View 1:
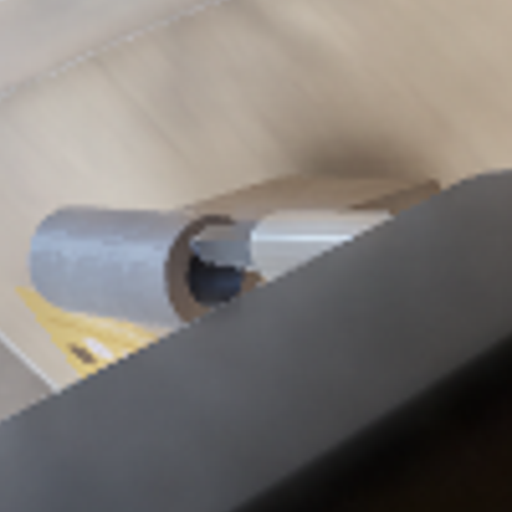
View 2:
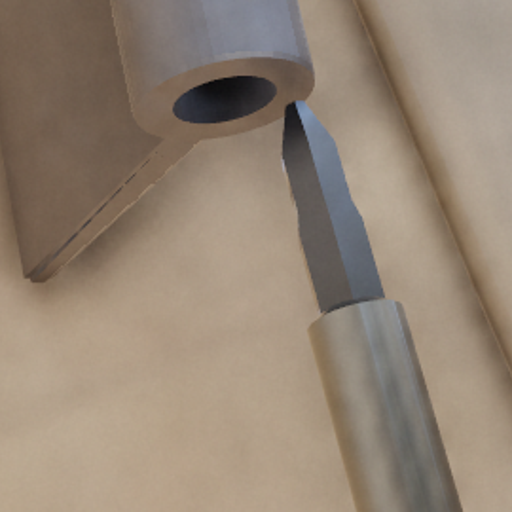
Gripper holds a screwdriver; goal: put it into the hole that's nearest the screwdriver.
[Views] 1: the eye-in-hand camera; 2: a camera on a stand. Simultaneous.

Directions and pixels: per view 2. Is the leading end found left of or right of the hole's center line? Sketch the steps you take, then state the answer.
Leading end at (294, 105), hole at (224, 100)
Gap along the axis ≈ 1.8 mm
Pushed straight in, it lands at (290, 88)
Its miss has a component of 67.2 px right
Scale that way ≈ 10.76 px/mm
Offset = 67.2 / 10.76 = 6.2 mm
Answer: right
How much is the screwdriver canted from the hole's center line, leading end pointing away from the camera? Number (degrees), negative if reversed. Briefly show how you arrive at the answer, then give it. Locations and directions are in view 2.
Leading end at (294, 105)
30 mm back along its center line: (379, 406)
If it were straight, that would be at (364, 410)
The difference has a component of 0.3 px towards the camera
At about 2.97 px/mm, that's 0.3 / 2.97 = 0.1 mm
Its tail end leans asin(0.1 / 30) = 0° that way
Answer: 0
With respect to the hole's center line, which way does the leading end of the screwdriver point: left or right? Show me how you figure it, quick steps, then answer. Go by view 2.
Leading end at (294, 105)
30 mm back along its center line: (379, 406)
If it were straight, that would be at (364, 410)
The difference has a component of 15.5 px right
At about 11.41 px/mm, that's 15.5 / 11.41 = 1.4 mm
Its tail end leans asin(1.4 / 30) = 3° that way, so its leading end points left
Answer: left
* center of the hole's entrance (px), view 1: (215, 274)
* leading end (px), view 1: (196, 244)
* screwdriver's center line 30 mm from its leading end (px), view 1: (314, 248)
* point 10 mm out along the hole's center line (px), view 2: (245, 198)
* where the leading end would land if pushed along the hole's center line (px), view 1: (189, 243)
